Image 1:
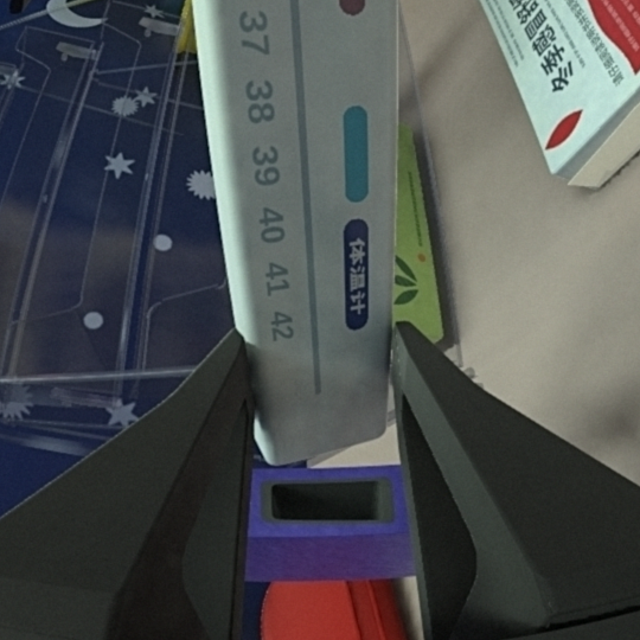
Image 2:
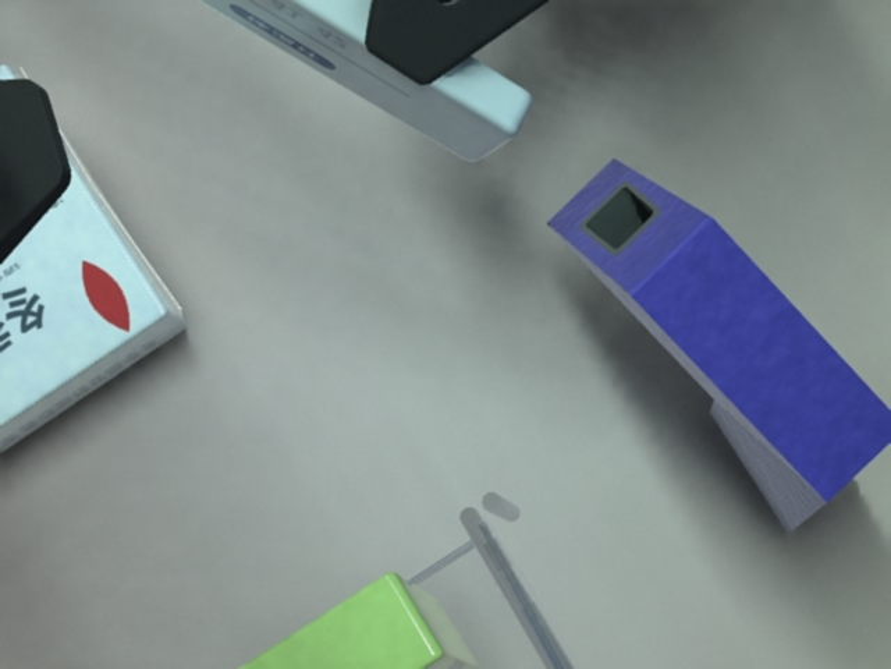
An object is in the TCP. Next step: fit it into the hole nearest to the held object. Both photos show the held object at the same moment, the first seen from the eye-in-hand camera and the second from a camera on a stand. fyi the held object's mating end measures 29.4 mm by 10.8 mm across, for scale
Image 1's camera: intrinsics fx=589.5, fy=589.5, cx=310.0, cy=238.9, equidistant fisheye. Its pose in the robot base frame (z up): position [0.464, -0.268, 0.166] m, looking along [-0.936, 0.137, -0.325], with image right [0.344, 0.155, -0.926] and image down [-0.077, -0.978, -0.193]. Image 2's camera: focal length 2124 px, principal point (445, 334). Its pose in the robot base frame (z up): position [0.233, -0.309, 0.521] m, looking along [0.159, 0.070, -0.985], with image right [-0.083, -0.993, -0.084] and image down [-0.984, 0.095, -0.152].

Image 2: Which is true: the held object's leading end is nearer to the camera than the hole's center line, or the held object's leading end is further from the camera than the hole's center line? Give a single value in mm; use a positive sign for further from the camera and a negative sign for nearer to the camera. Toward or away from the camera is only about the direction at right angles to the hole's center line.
-0.1
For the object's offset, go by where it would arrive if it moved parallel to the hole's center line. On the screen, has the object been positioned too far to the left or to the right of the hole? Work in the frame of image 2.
It has been positioned too far to the left.
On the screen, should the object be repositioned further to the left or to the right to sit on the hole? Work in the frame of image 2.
It should be repositioned further to the right.
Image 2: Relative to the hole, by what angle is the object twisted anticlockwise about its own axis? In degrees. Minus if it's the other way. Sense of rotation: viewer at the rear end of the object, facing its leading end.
21
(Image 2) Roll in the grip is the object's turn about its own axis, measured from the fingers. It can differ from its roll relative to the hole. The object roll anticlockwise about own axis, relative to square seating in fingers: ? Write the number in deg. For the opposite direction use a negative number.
20
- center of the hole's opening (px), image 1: (326, 502)
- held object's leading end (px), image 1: (323, 442)
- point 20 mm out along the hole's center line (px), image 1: (324, 474)
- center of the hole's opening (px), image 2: (620, 217)
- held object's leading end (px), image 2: (507, 131)
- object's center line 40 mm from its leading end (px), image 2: (335, 26)
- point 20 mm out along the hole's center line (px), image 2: (554, 146)
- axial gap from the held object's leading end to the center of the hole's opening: 28.7 mm
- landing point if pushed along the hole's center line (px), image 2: (603, 233)
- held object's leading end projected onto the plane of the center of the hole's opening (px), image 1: (326, 486)
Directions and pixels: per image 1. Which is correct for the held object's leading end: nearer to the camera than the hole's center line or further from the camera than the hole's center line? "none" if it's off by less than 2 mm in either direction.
further
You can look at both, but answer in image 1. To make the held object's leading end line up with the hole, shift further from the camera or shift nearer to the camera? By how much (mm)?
nearer, 4.7 mm
